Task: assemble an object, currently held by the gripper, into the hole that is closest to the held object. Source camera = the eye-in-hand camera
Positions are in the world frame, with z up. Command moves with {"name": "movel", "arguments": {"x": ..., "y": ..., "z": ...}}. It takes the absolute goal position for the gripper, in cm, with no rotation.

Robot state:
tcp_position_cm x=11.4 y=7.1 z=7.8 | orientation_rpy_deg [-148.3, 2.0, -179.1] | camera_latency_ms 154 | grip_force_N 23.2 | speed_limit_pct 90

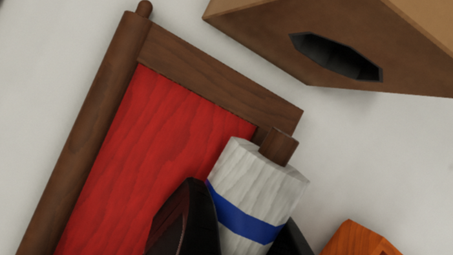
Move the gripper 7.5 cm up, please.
{"name": "movel", "arguments": {"x": 11.4, "y": 7.1, "z": 15.3}}
